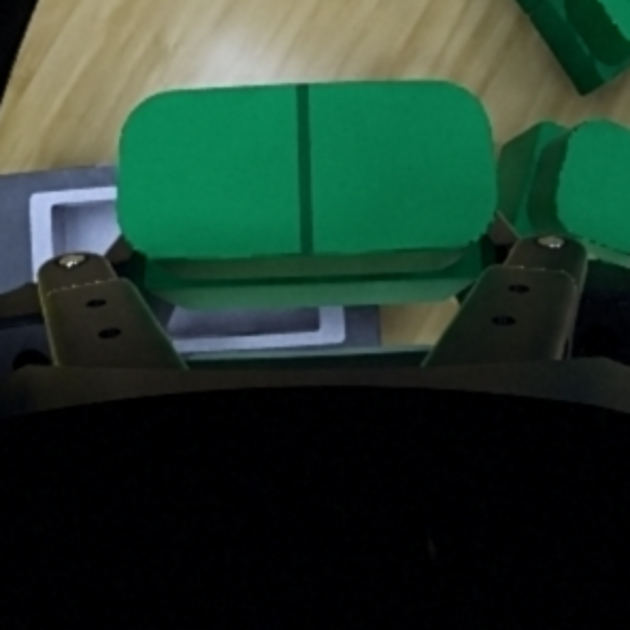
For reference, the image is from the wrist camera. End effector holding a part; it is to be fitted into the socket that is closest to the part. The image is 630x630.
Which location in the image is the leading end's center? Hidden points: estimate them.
[314, 241]
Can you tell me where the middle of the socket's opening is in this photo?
[179, 266]
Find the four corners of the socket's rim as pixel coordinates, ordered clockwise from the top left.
[50, 204], [310, 184], [321, 331], [58, 344]
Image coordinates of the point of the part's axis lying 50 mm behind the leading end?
[306, 180]
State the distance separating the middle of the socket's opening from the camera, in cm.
17.0 cm
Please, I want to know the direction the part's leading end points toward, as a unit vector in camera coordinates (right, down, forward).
[0.00, 0.22, 0.98]
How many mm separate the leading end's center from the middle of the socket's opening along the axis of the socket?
Unclear when looking along the axis: roughly 0 to 14 mm. A look from the side would settle it.
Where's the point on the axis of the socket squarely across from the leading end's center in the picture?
[174, 267]
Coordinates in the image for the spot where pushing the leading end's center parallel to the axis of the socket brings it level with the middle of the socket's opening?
[314, 242]
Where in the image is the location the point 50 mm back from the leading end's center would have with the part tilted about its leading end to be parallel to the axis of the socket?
[313, 232]
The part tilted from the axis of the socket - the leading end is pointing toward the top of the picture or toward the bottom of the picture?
down
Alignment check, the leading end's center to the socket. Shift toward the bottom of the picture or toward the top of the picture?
down
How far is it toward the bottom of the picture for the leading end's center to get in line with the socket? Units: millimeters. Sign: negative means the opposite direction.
6.3
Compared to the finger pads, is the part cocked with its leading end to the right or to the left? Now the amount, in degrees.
right, 1°
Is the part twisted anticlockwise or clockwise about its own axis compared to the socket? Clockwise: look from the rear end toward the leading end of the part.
clockwise
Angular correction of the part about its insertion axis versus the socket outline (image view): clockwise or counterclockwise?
counterclockwise
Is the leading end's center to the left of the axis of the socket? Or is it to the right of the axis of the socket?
right
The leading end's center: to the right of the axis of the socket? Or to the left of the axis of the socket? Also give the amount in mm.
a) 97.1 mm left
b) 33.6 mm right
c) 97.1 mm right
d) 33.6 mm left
b
